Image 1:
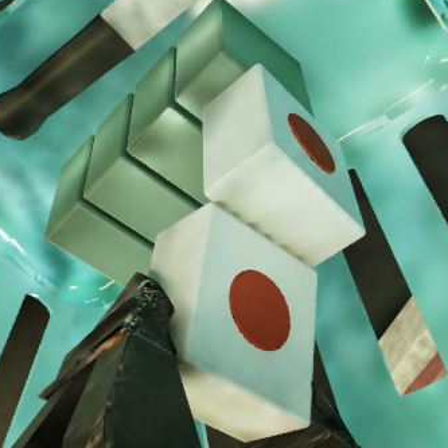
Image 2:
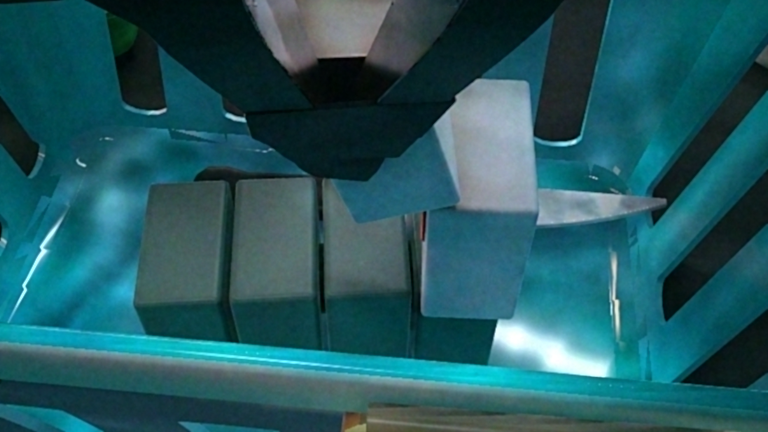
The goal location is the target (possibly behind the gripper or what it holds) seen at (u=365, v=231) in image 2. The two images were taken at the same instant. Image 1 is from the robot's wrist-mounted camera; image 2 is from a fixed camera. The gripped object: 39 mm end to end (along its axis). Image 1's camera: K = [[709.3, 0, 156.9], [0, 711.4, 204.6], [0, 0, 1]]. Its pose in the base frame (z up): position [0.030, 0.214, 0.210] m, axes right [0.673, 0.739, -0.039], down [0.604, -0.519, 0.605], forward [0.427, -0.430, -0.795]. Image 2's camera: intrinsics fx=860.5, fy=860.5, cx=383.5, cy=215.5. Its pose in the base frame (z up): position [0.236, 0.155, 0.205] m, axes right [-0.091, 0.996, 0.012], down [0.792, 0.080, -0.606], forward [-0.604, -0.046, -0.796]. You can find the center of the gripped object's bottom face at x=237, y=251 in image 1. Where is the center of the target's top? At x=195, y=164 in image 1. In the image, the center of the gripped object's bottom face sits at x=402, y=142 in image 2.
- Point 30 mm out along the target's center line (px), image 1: x=195, y=231
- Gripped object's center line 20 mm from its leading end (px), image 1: x=227, y=325
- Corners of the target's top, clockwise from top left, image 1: x=169, y=104, x=264, y=176, x=218, y=217, x=124, y=152
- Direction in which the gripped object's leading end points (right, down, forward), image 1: [0.18, -0.78, 0.60]
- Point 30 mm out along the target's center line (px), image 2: x=364, y=145
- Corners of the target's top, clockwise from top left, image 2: x=322, y=174, x=401, y=171, x=412, y=294, x=324, y=297
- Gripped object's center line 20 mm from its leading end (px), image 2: x=373, y=74
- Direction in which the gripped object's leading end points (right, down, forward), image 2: [0.27, 0.53, 0.80]
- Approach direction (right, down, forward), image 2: [-0.01, 0.61, 0.80]
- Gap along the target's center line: 38.6 mm
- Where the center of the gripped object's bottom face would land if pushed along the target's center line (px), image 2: x=397, y=255
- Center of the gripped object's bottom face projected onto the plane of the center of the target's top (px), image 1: x=230, y=162
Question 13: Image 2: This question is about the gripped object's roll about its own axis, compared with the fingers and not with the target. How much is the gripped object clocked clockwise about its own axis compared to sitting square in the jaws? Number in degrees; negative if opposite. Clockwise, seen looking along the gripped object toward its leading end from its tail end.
0
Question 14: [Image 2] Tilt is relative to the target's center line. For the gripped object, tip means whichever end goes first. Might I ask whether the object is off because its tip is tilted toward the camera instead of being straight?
No
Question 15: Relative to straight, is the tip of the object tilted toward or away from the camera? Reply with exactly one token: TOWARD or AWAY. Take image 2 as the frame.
AWAY
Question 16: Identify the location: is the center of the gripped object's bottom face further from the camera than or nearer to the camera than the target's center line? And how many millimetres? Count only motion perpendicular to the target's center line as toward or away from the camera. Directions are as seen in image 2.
6.7 mm nearer
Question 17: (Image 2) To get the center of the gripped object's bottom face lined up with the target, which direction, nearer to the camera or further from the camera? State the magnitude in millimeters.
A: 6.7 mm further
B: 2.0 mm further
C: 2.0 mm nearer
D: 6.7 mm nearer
A
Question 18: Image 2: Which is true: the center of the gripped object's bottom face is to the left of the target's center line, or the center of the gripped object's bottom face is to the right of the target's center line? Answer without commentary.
Right
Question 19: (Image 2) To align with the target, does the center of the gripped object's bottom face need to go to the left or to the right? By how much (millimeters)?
7.6 mm left
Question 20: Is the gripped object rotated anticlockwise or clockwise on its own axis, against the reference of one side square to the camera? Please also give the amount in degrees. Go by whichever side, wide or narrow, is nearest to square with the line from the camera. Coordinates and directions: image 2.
14 degrees clockwise
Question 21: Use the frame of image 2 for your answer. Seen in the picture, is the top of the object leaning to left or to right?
left
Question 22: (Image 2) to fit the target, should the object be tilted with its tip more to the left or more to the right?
left
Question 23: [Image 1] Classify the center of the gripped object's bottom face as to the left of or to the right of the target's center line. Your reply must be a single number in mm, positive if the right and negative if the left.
10.1
